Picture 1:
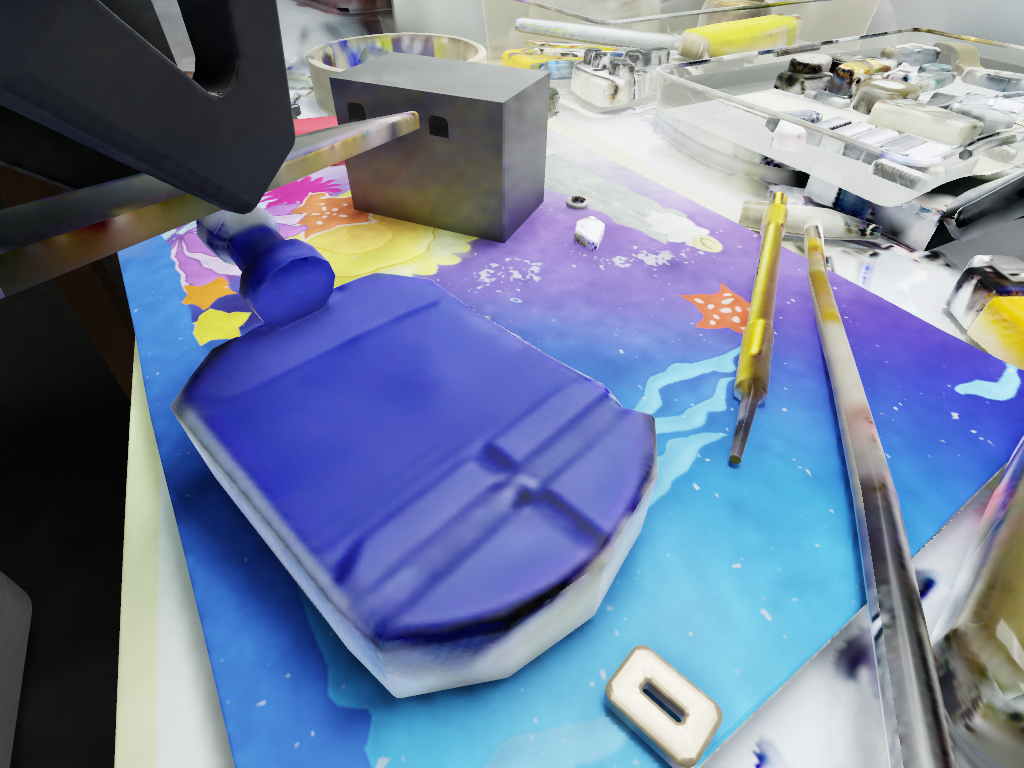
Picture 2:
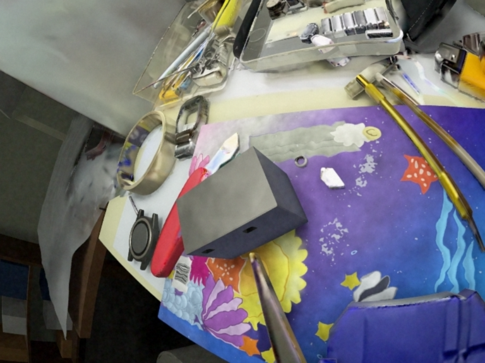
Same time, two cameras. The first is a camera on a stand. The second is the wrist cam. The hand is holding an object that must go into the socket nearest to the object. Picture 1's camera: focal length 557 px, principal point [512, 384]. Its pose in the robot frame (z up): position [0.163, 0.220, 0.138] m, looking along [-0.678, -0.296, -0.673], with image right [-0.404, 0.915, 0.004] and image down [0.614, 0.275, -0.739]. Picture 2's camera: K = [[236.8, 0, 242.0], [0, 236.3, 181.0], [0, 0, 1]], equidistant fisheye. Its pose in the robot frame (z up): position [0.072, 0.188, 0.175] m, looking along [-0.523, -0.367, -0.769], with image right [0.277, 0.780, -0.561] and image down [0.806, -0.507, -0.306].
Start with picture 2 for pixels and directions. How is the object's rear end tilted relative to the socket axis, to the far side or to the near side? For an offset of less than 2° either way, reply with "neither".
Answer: Near side

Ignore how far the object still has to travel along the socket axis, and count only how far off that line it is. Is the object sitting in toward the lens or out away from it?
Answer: in

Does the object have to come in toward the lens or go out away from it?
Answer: out

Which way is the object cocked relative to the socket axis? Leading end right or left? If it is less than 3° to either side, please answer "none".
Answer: none

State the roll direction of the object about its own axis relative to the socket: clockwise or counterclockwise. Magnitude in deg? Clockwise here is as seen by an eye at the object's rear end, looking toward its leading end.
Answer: 2° counterclockwise

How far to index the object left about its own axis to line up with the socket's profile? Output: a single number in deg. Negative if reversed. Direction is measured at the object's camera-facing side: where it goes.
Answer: -2

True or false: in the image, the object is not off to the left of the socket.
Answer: False
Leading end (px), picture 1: [415, 118]
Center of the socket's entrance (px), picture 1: [438, 126]
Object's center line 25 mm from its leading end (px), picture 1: [358, 137]
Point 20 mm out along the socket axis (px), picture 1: [393, 153]
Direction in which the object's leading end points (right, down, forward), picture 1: [0.30, -0.52, 0.80]
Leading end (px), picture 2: [252, 252]
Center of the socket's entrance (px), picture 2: [249, 229]
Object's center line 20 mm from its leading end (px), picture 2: [269, 301]
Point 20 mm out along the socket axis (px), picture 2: [264, 275]
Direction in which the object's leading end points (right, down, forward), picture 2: [-0.27, -0.69, 0.67]
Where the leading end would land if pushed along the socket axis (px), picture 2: [244, 227]
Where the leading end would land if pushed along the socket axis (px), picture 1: [439, 105]
